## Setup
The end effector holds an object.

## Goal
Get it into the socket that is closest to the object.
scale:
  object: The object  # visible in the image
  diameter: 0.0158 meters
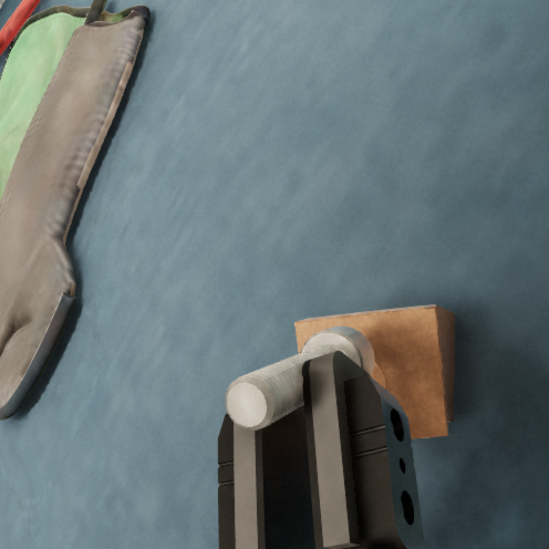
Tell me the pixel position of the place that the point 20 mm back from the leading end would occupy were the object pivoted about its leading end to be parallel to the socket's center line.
(333, 369)

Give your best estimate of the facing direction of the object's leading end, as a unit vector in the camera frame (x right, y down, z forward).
[0.37, -0.26, 0.89]

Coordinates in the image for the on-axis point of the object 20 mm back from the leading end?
(312, 373)

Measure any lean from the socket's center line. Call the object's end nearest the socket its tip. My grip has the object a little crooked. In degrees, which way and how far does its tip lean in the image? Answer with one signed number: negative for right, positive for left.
-13°

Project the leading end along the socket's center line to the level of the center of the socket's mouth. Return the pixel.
(351, 351)

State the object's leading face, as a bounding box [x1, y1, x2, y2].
[314, 325, 376, 390]

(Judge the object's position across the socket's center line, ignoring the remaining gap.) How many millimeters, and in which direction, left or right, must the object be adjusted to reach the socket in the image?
0.7 mm, right

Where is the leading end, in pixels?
(344, 358)

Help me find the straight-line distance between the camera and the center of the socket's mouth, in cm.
16.7 cm

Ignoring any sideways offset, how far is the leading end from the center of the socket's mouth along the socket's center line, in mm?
Unclear when looking along the axis: roughly 0 to 18 mm. A look from the side would settle it.

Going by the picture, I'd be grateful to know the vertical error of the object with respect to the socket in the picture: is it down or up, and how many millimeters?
Up, 9.1 mm

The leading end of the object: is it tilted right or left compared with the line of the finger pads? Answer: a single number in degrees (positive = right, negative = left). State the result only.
0

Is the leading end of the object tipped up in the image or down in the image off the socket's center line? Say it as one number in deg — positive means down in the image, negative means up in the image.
-3

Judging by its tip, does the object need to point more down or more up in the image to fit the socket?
down

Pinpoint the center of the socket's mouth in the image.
(353, 385)

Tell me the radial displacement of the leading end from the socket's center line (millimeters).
9.1
